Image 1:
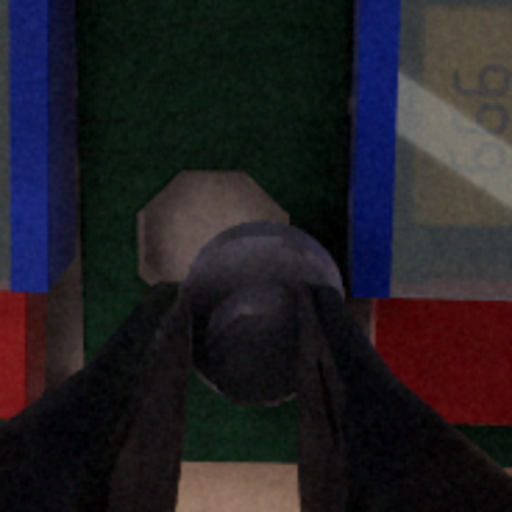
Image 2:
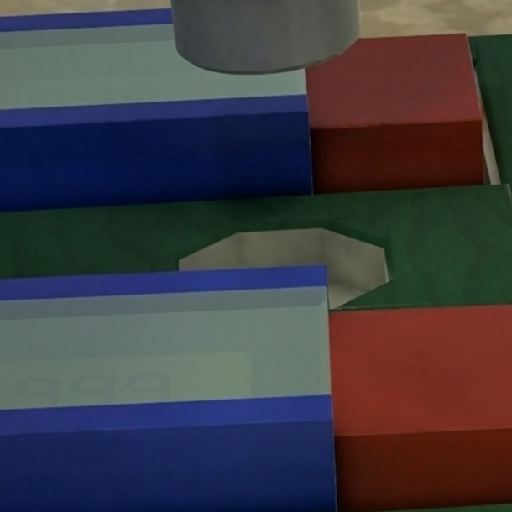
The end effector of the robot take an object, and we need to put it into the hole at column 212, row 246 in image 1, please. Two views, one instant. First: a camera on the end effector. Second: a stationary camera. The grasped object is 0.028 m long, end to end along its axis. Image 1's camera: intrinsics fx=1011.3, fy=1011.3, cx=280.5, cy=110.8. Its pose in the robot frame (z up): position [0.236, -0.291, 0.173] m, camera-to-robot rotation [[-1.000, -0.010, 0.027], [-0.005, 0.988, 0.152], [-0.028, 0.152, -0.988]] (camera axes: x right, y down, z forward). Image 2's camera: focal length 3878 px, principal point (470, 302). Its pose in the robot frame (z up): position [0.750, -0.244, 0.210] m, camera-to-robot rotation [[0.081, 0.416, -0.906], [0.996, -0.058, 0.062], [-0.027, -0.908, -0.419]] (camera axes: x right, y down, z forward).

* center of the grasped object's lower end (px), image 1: (263, 298)
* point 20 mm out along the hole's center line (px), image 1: (201, 280)
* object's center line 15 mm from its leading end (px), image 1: (260, 327)
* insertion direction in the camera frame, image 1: [0.03, -0.15, 0.99]
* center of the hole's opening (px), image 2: (282, 265)
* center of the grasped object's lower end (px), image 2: (269, 43)
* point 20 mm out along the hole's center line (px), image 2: (275, 133)
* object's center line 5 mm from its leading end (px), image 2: (265, 10)
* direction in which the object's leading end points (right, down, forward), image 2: [0.08, 0.91, 0.41]
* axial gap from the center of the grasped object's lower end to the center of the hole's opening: 29.0 mm
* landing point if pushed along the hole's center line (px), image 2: (279, 234)
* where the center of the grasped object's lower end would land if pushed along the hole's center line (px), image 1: (270, 247)
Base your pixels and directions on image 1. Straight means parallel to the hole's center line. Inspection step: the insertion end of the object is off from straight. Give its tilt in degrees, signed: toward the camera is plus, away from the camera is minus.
-2.9°
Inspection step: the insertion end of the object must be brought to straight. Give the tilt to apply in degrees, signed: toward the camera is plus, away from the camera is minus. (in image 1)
2.9°
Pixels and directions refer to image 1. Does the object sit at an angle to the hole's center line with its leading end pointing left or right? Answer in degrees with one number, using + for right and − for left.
-0.2
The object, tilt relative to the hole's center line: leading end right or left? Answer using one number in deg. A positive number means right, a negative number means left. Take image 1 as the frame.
-0.2
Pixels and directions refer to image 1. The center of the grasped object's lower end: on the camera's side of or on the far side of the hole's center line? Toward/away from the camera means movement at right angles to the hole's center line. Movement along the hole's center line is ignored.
camera's side
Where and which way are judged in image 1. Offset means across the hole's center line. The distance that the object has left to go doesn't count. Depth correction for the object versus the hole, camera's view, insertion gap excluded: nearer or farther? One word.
farther
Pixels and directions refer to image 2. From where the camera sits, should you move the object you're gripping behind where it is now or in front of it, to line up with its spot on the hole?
In front
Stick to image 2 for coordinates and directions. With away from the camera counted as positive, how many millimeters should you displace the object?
-11.0 mm
